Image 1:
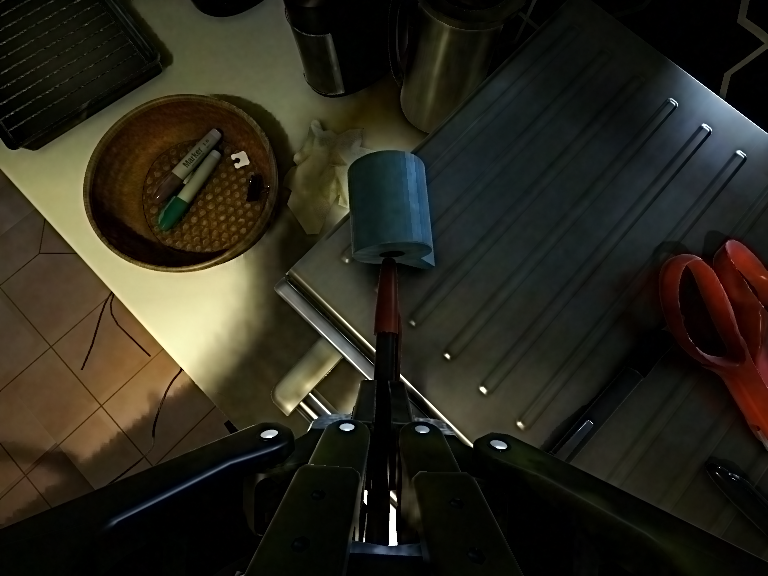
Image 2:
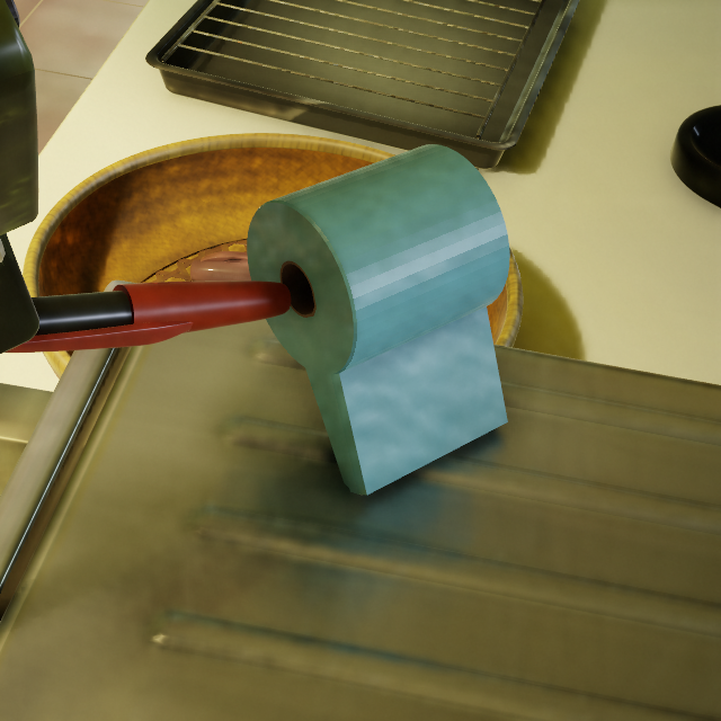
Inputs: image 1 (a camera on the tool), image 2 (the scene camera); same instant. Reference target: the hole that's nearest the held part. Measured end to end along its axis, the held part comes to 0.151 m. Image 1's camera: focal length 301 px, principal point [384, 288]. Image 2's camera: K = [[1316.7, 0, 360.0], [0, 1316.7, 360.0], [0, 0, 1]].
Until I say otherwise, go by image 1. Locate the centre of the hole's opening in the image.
[392, 254]
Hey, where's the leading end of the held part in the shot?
[389, 260]
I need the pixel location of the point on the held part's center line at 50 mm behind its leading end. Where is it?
[384, 364]
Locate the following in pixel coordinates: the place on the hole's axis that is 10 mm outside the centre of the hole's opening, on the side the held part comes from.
[394, 274]
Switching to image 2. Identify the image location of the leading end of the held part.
[283, 298]
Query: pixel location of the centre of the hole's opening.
[297, 290]
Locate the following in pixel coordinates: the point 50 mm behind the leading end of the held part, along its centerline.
[58, 318]
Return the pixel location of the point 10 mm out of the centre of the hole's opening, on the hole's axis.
[258, 306]
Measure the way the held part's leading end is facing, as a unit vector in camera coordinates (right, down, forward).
[0.82, -0.10, 0.57]
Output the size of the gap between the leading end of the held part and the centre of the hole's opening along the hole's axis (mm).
2.3 mm
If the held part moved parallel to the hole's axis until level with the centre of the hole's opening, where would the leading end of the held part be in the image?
[292, 294]
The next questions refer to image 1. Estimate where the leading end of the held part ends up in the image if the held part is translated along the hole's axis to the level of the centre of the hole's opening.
[388, 255]
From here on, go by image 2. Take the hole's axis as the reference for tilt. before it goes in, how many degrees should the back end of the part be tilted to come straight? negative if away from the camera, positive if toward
-5°
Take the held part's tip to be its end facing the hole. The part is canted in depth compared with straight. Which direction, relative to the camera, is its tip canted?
Away from the camera
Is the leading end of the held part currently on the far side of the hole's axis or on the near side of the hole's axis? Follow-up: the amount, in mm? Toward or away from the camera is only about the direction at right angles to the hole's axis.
Far side, 3.0 mm
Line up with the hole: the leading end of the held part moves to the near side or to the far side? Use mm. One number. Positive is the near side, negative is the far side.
+3.0
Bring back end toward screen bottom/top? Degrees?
Toward screen bottom, 15°
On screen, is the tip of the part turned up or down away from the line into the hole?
down
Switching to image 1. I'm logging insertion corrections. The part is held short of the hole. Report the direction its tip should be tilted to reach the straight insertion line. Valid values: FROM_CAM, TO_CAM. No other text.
TO_CAM
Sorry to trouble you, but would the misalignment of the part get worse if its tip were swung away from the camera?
Yes
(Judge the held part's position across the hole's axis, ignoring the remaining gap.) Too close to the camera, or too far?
Too far.
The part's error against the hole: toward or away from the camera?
Away
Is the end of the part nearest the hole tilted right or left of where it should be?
right
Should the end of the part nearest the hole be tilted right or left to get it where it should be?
left
